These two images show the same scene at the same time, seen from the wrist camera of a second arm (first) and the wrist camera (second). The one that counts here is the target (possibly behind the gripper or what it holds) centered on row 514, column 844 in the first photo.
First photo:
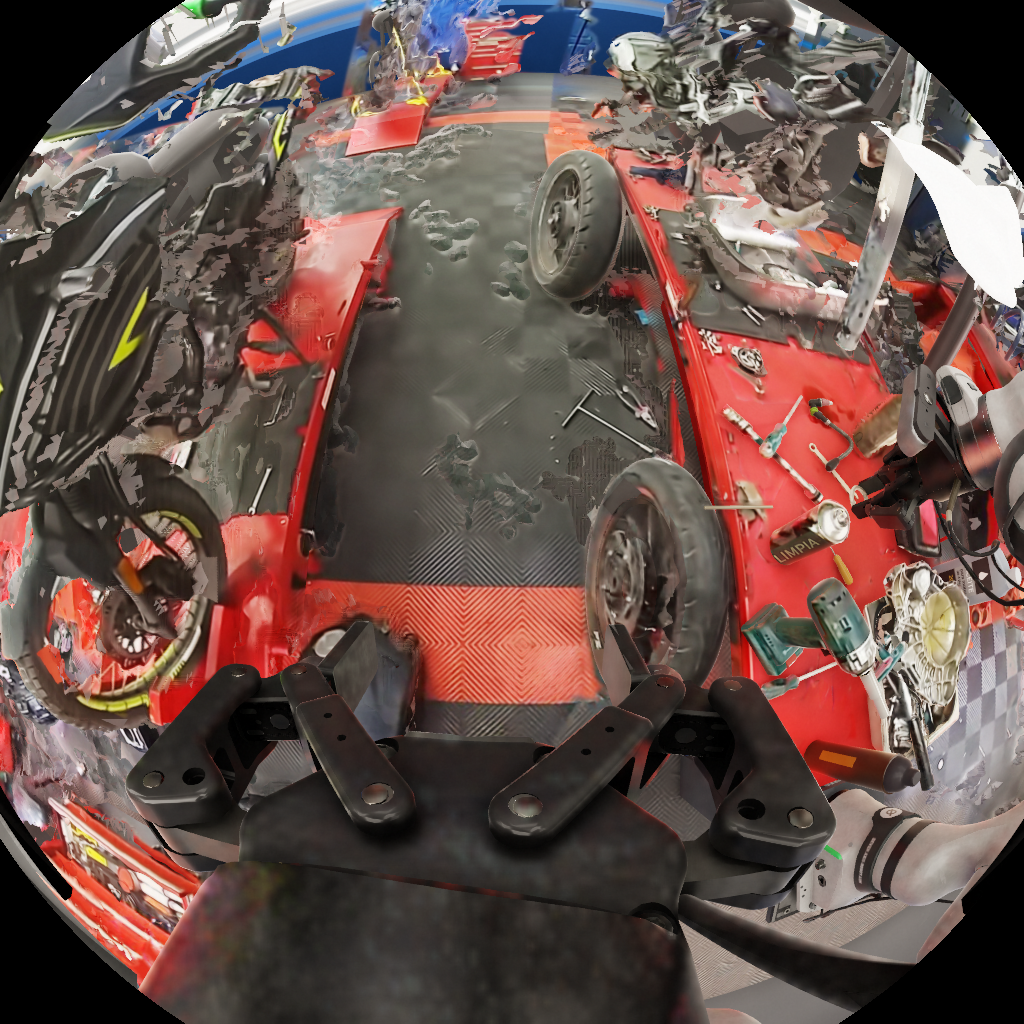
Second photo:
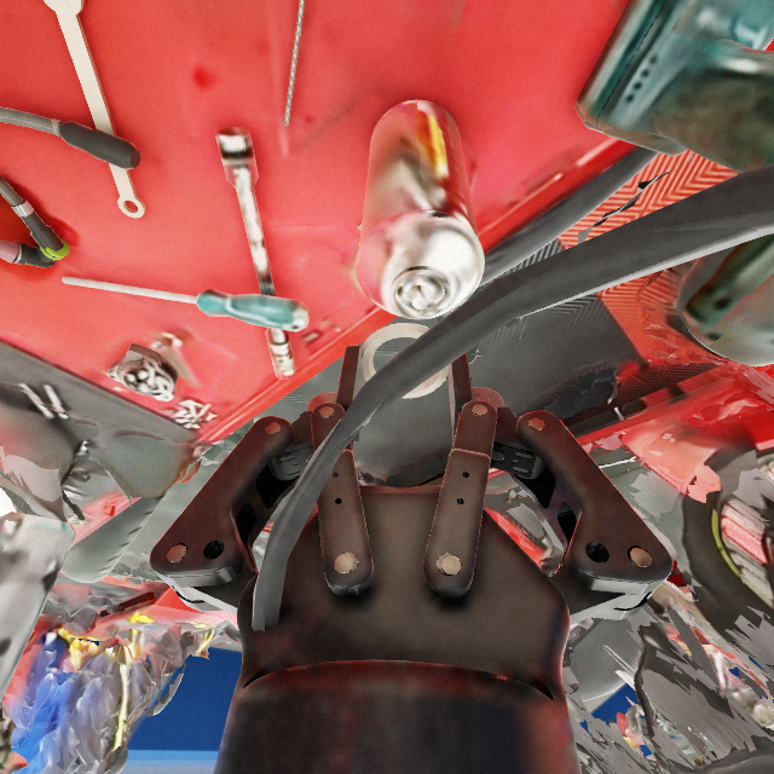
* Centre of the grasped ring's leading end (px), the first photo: [858, 500]
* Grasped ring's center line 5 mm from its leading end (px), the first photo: [860, 499]
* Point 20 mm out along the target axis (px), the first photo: [853, 510]
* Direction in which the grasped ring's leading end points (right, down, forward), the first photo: [-0.08, 0.24, 0.97]
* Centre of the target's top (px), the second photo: [420, 302]
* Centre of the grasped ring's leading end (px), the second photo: [405, 358]
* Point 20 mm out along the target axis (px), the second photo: [421, 332]
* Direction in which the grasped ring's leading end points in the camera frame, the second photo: [0.04, -0.68, 0.73]
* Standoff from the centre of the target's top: 31.9 mm
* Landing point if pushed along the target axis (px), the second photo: [405, 310]
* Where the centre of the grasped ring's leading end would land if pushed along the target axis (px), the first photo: [844, 509]
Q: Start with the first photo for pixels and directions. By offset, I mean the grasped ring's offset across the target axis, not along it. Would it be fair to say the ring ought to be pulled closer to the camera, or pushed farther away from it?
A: pulled
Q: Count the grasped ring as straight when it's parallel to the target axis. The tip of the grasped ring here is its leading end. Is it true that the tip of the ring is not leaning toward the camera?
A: No
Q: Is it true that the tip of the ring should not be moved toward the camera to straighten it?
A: Yes
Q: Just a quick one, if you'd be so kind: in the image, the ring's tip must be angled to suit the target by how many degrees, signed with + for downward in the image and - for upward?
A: +7°
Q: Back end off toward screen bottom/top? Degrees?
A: Toward screen bottom, 7°
